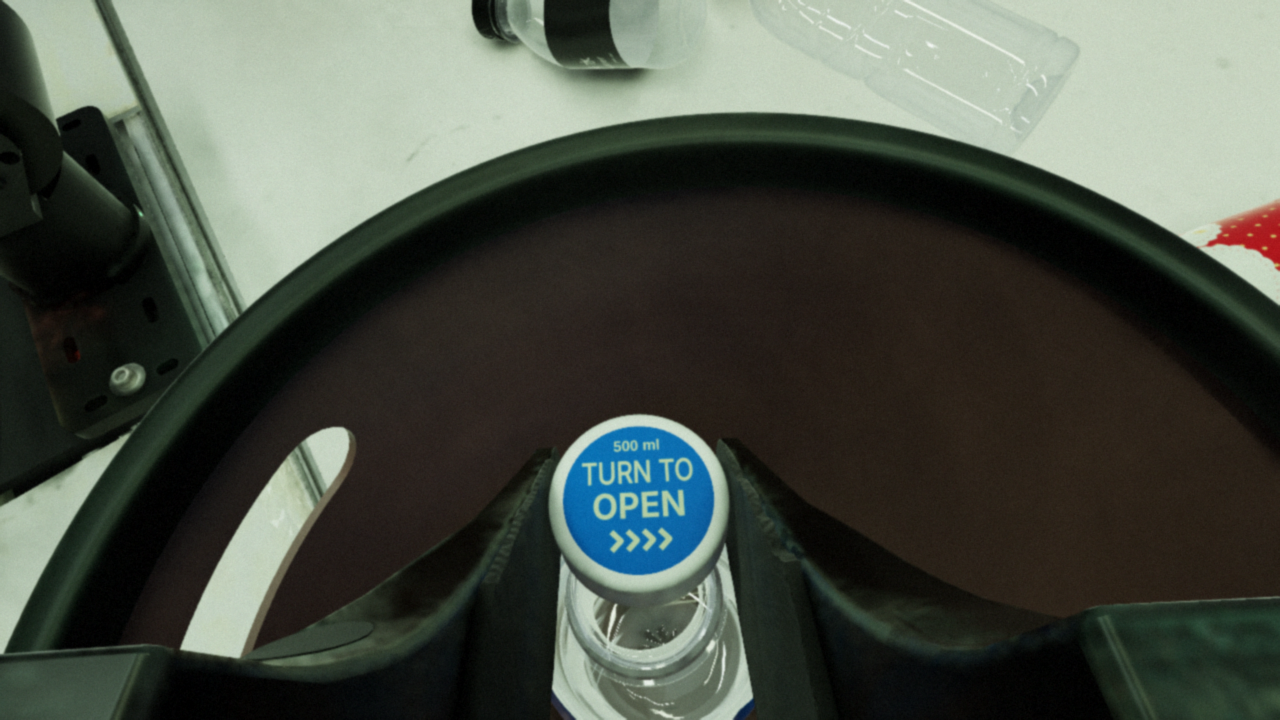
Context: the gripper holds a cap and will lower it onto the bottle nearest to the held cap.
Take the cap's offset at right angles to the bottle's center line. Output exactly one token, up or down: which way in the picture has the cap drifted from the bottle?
up

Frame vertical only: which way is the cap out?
Toward the top

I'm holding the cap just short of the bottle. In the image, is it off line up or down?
up
